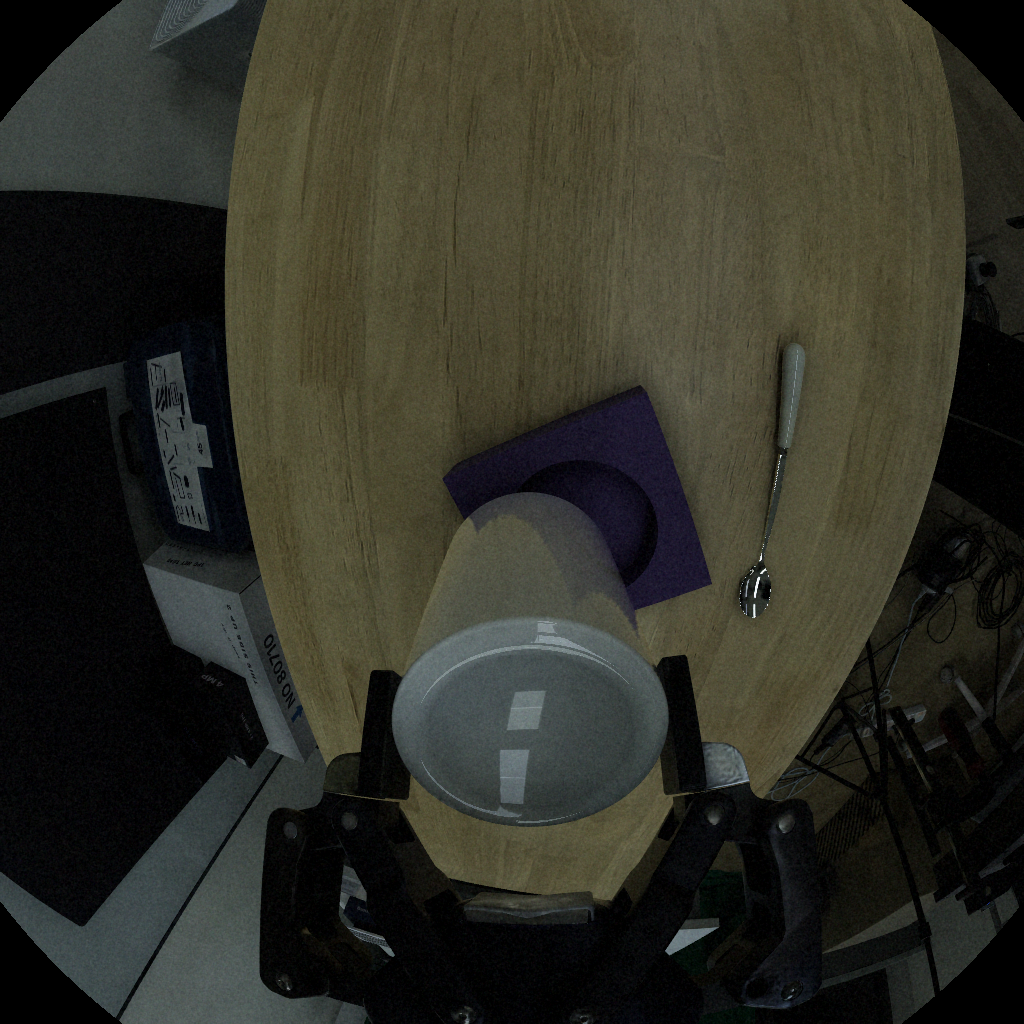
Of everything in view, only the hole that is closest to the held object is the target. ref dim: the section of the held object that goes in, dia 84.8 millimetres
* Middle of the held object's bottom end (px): (529, 575)
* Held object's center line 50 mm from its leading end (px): (529, 616)
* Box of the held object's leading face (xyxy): [446, 492, 611, 649]
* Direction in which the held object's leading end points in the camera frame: [0.03, -0.19, 0.98]
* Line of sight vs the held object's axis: 19 degrees
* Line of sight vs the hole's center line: 26 degrees
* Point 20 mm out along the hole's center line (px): (579, 552)
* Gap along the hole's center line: 32 mm
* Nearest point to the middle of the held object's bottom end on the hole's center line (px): (579, 563)
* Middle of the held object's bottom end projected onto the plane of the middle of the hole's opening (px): (536, 546)

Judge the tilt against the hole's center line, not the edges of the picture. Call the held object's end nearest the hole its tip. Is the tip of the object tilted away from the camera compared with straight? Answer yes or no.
yes

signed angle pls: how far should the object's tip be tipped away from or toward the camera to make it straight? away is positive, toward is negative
-14°

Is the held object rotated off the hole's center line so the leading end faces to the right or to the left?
Left

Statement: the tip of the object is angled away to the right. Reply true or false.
false

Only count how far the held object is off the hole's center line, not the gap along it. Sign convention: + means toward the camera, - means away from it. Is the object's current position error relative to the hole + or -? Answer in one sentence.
The error is -.

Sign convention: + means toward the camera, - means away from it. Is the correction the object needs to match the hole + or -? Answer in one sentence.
The correction is +.

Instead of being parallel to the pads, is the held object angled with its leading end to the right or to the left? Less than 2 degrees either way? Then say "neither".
Left

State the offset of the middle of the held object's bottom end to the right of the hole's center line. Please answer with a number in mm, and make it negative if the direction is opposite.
-23

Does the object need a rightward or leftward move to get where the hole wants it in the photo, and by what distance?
Rightward, 23 mm
